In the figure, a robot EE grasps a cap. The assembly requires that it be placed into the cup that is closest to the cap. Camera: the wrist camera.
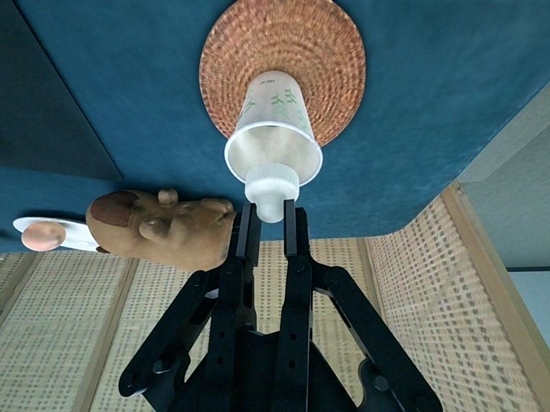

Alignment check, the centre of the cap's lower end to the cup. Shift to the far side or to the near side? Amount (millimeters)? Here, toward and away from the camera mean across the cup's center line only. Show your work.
Leading end at (272, 180), cup at (274, 163)
Gap along the axis ≈ 14.4 mm
Pushed straight in, it lands at (272, 165)
Its miss has a component of 2.5 px to the far side
Scale that way ≈ 0.9 px/mm
Offset = 2.5 / 0.9 = 2.8 mm
=> 2.8 mm to the near side

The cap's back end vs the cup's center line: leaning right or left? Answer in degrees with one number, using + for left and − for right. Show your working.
Leading end at (272, 180)
30 mm back along its center line: (270, 216)
If it were straight, that would be at (271, 216)
The difference has a component of 0.9 px left
At about 1.52 px/mm, that's 0.9 / 1.52 = 0.6 mm
Its back end leans asin(0.6 / 30) = 1° that way, so its leading end points right
=> +1
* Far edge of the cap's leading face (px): (272, 195)
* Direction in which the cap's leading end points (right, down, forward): [0.03, -0.85, 0.52]
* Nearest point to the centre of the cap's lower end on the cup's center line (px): (274, 178)
